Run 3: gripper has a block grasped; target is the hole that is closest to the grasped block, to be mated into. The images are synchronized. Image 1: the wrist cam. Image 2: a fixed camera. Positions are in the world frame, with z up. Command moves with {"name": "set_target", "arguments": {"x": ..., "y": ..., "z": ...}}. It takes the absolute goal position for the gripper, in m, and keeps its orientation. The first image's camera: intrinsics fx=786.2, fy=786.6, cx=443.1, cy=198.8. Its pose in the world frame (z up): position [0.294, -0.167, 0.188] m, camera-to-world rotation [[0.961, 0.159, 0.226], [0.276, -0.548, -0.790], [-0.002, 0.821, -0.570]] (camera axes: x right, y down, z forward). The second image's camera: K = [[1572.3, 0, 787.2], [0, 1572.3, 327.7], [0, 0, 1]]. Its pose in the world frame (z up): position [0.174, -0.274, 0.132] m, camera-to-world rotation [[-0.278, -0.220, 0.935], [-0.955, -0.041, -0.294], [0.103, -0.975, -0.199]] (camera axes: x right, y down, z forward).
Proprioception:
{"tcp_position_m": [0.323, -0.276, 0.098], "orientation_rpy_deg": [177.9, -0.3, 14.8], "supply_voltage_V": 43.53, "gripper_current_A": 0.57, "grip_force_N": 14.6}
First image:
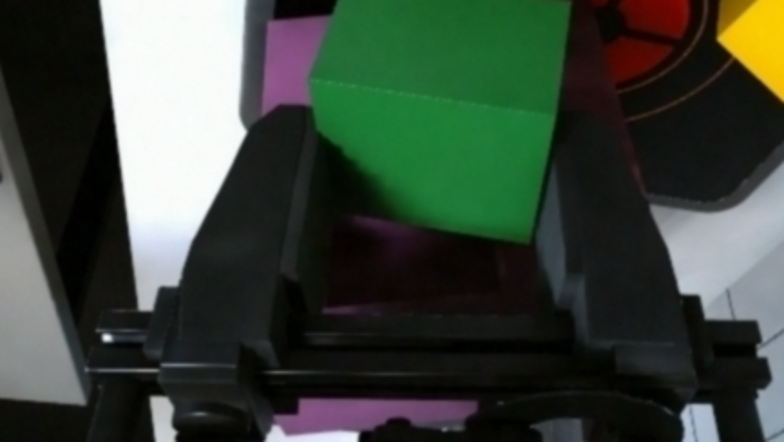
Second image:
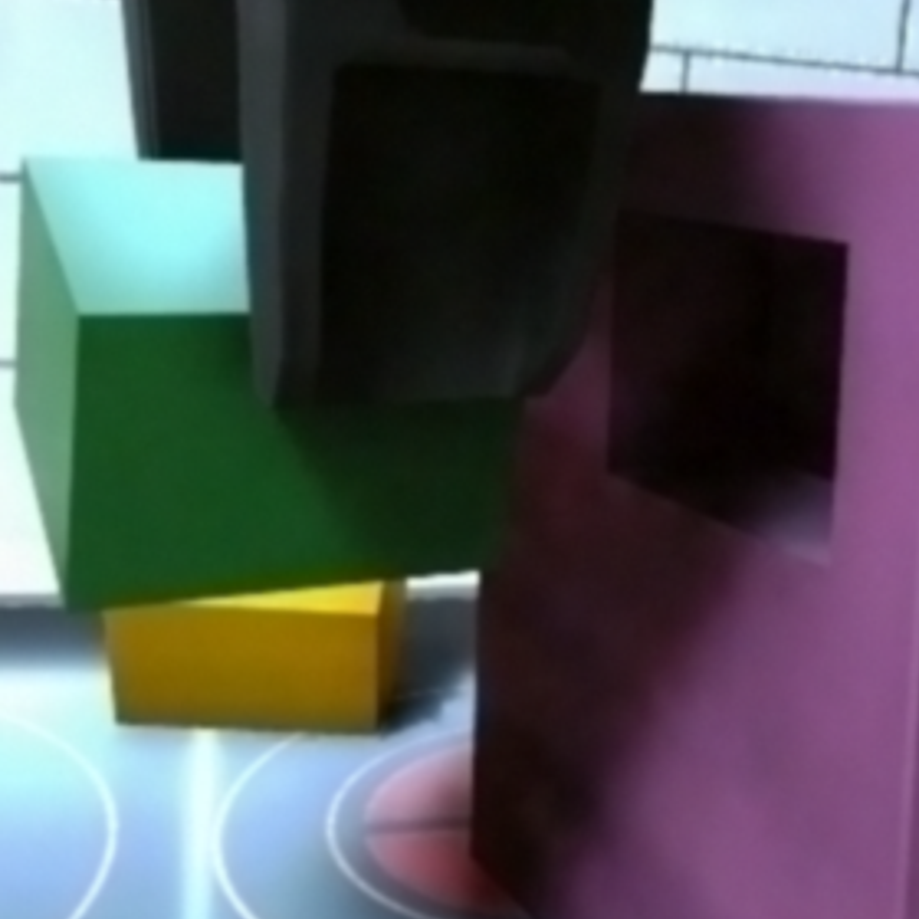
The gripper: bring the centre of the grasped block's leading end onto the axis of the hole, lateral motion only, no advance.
{"name": "set_target", "arguments": {"x": 0.314, "y": -0.279, "z": 0.098}}
